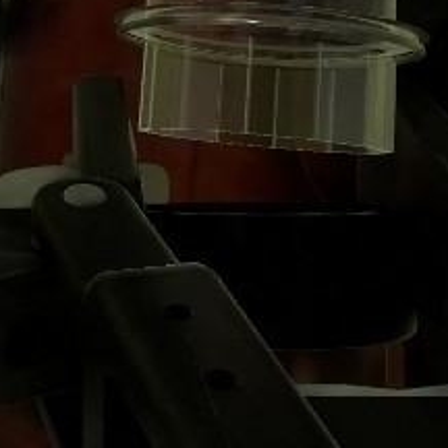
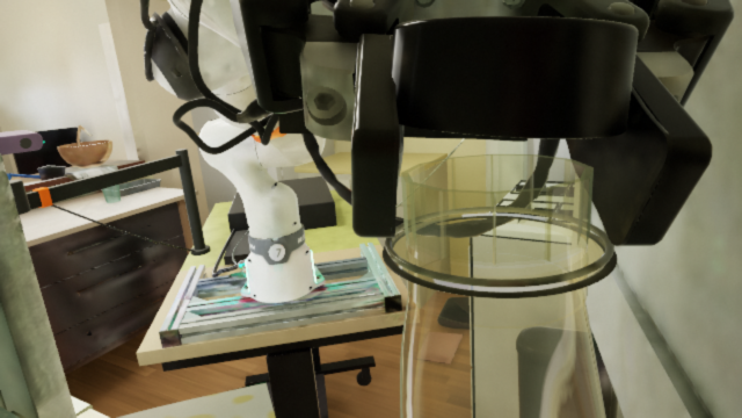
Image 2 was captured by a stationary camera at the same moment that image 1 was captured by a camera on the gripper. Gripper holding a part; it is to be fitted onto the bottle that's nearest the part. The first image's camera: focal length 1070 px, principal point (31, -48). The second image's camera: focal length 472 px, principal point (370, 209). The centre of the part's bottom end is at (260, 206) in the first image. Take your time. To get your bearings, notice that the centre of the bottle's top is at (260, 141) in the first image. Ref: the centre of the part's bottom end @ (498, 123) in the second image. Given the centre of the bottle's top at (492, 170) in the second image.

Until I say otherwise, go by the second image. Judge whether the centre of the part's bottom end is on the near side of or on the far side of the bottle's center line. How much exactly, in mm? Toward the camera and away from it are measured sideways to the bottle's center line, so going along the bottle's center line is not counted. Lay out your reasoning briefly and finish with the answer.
The second image: leading end at (498, 123), bottle at (492, 170)
The first image: leading end at (260, 206), bottle at (260, 141)
Let g be the gap along the axis, d the offset away from the second image's camera, and s the offset to the right in the second image
s ≈ 1.2 mm
In the second image it looks 8.4 mm out along the axis: 0.98 g + 0.21 d = 8.4
In the first image it looks 0.5 mm across the axis (right is positive): 0.41 d + 0.91 s = 0.5
Solving: g = 8.9 mm, d = -1.4 mm
So: 1.4 mm to the near side

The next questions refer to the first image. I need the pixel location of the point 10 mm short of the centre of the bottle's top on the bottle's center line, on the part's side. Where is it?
(256, 214)

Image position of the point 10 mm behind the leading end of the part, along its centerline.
(263, 280)

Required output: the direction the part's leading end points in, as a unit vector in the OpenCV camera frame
[0.00, -0.98, 0.19]

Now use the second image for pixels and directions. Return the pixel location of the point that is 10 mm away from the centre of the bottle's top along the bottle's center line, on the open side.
(491, 116)

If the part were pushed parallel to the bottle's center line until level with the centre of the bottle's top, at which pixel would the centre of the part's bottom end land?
(499, 171)

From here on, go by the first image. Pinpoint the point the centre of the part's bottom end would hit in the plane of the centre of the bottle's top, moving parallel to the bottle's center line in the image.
(263, 142)
